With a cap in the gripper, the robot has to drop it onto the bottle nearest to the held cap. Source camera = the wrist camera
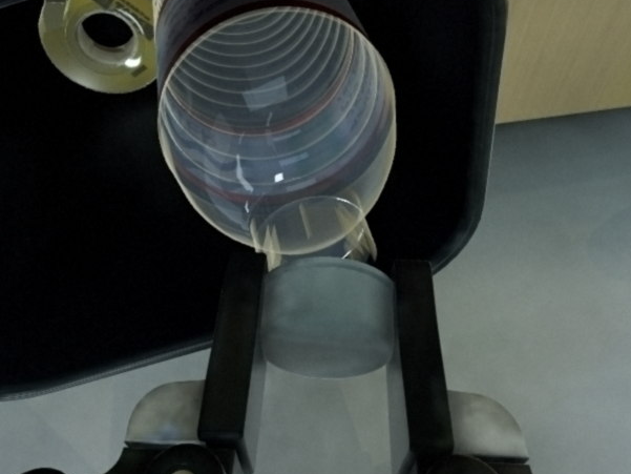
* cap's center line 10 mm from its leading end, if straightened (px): (339, 340)
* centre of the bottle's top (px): (319, 267)
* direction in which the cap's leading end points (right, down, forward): [0.06, -0.79, 0.61]
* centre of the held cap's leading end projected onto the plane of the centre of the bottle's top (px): (320, 272)
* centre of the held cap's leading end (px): (327, 298)
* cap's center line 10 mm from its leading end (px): (325, 341)
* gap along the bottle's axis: 6.6 mm
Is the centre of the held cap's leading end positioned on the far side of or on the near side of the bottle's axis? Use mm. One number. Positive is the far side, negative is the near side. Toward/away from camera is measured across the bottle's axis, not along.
1.9
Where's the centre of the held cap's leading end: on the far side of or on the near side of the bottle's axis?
far side
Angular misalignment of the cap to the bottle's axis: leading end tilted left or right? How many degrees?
15 deg right
